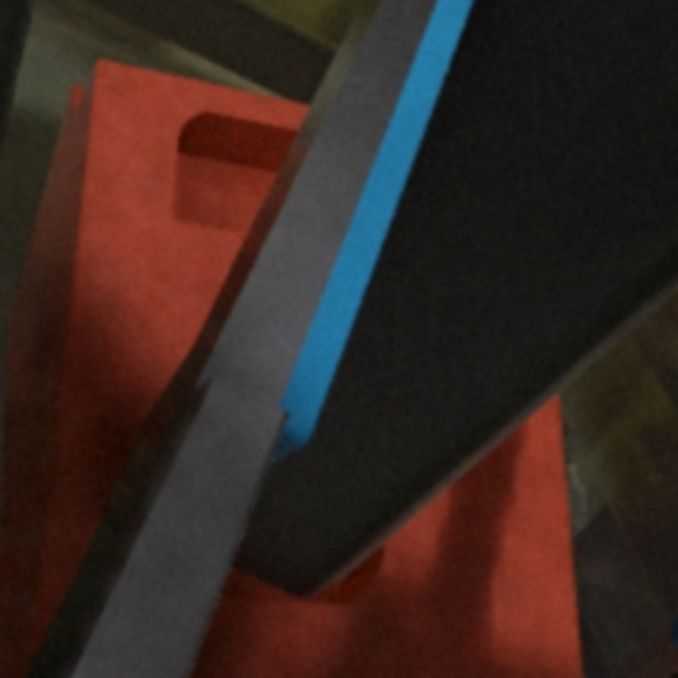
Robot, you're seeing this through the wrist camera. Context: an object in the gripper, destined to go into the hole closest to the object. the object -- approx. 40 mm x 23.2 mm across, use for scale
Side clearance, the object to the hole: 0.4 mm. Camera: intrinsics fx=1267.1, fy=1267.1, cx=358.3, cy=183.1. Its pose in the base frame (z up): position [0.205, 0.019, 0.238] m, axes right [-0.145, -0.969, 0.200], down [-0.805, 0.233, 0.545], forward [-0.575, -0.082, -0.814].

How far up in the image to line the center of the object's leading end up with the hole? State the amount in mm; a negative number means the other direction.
-1.5
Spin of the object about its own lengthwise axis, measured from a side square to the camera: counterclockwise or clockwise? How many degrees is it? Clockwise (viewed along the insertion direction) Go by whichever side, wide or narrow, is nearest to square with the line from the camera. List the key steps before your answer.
Across its leading end, its midline runs from (129, 450) to (354, 549)
Square to the camera, that would run from (152, 415) to (336, 587)
So it's rolled about 21° counterclockwise
=> 21 deg counterclockwise
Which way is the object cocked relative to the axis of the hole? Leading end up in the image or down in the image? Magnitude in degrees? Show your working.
Leading end at (243, 500)
50 mm back along its center line: (375, 353)
If it were straight, that would be at (369, 408)
The difference has a component of 58.2 px up in the image
At about 7.35 px/mm, that's 58.2 / 7.35 = 7.9 mm
Its rear end leans asin(7.9 / 50) = 9° that way, so its leading end points down in the image
=> 9 deg down
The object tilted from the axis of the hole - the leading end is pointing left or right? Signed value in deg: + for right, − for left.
-1
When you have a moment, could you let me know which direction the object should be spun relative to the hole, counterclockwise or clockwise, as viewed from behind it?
Counterclockwise
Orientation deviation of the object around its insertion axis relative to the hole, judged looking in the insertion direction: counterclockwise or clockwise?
clockwise
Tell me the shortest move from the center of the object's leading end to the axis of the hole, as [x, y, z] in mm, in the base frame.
[-4.1, -5.9, 1.4]
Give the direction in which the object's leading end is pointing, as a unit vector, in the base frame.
[-0.81, 0.47, -0.35]
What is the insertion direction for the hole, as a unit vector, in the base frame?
[-0.76, 0.42, -0.50]
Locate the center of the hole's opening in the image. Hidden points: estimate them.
(271, 524)
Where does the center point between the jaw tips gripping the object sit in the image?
(653, 61)
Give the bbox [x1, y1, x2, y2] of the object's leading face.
[110, 405, 360, 597]
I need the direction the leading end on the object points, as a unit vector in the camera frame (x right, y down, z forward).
[-0.41, 0.57, 0.71]
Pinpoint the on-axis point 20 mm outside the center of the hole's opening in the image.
(315, 495)
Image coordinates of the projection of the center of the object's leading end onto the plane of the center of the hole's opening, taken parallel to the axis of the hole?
(230, 510)
